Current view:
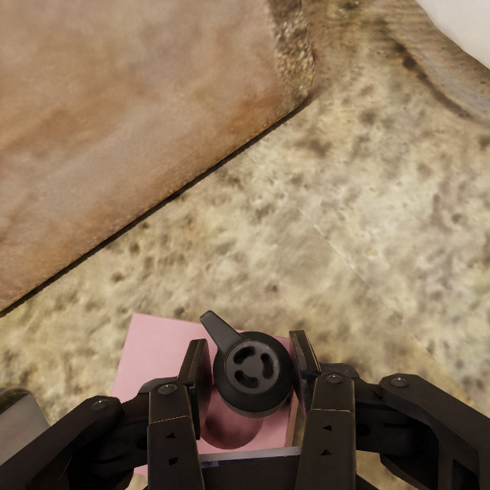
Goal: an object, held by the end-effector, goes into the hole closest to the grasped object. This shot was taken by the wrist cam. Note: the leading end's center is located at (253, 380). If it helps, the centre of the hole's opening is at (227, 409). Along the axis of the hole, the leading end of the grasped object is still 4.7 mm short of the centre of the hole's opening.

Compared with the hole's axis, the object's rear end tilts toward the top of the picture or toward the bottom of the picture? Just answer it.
up

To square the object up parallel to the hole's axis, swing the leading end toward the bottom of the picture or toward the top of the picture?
up

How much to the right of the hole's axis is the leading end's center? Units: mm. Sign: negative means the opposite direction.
12

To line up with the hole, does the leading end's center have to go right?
no

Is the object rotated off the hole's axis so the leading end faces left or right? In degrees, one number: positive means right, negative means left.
-10

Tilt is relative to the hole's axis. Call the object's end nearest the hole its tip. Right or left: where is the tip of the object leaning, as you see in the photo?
left

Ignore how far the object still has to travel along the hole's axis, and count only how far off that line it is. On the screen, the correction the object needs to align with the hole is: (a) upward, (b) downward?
(b) downward

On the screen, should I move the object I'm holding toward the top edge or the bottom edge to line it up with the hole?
bottom
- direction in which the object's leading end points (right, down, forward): [0.01, 0.45, 0.89]
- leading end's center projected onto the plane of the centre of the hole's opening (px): (255, 381)
